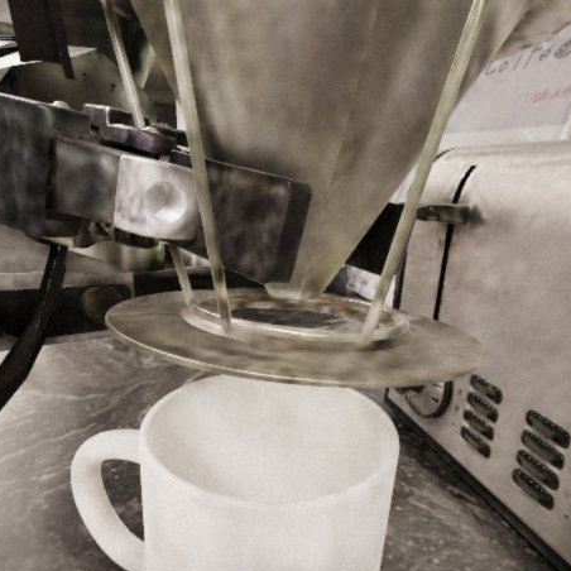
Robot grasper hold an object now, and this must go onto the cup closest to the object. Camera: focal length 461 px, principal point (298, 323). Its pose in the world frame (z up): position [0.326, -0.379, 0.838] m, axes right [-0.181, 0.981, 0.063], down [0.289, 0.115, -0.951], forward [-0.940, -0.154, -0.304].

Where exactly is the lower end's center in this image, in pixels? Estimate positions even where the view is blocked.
(297, 324)
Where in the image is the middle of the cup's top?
(271, 420)
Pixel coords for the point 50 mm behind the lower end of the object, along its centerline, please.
(316, 138)
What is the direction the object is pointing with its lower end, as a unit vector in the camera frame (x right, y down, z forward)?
[-0.10, 0.97, 0.21]
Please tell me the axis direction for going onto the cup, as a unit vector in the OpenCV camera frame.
[-0.06, 0.95, 0.30]
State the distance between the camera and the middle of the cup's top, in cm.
14.6 cm
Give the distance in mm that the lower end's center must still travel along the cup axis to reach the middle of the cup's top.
33 mm
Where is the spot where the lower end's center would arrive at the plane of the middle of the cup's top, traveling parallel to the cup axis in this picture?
(290, 426)
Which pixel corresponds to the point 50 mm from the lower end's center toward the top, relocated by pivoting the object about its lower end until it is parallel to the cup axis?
(310, 134)
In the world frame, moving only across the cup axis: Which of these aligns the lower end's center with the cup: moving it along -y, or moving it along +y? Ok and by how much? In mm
-y, 6 mm
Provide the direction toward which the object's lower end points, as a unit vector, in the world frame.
[0.10, -0.02, -0.99]
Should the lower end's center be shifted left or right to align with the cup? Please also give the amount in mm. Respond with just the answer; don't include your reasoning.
Left, 6 mm
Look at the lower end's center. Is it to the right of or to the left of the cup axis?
Right
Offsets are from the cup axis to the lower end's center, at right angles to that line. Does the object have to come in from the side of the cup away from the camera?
No
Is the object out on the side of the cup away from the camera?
No
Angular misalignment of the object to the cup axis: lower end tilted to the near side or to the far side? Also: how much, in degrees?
Near side, 6 deg
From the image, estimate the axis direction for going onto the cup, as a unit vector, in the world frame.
[0.00, 0.00, -1.00]
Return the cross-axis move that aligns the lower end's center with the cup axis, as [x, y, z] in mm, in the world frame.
[-1.8, -6.3, 0.0]
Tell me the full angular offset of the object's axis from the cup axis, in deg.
6 deg
